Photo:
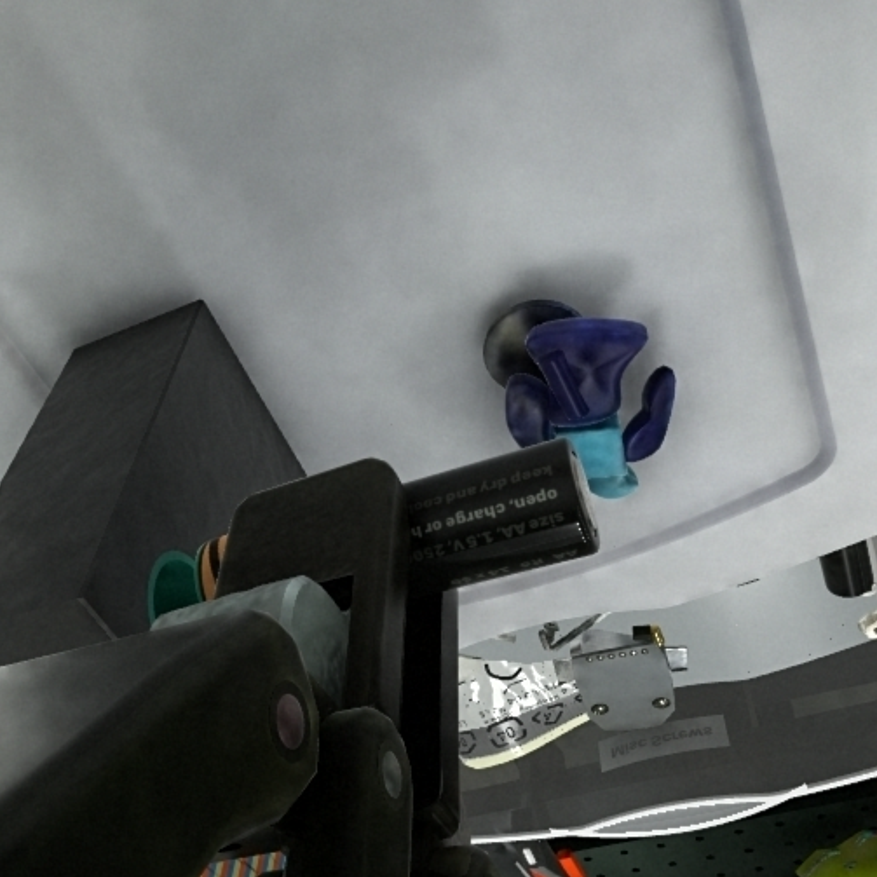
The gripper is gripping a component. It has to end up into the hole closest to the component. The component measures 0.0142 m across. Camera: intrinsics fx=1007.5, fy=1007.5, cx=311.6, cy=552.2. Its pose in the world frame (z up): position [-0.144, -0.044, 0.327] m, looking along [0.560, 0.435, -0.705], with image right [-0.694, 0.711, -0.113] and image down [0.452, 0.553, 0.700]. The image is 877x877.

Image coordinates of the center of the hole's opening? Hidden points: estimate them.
(188, 618)
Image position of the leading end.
(211, 594)
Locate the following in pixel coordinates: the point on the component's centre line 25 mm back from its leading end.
(382, 548)
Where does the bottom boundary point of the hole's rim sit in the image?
(202, 677)
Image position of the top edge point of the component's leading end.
(198, 546)
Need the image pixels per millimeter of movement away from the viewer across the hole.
3.5
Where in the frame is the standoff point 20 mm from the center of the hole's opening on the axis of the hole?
(310, 587)
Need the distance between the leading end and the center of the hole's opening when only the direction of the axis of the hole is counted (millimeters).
9.2
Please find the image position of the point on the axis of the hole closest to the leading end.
(242, 604)
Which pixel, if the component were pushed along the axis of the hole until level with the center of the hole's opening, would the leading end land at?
(154, 609)
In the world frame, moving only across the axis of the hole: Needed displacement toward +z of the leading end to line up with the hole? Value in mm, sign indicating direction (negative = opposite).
-4.6
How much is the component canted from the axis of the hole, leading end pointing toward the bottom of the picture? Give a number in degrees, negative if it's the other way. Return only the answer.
0
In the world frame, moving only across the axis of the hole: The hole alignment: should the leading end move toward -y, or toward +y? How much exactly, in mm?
6.9 mm +y
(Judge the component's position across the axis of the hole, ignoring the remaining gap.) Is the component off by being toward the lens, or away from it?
Toward the lens, 8.3 mm.
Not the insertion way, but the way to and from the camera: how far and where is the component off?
8.3 mm too close to the camera
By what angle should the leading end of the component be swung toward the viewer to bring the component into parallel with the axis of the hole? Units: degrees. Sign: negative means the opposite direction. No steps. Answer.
-1
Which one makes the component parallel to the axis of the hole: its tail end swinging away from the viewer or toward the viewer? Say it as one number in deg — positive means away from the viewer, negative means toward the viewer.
-1
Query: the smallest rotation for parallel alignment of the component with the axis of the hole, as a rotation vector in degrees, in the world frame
[0, 1, 0]
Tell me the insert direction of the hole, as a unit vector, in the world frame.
[0.94, -0.34, 0.00]
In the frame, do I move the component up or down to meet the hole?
down
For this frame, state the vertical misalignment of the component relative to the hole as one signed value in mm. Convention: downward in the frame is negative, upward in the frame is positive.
+2.5 mm
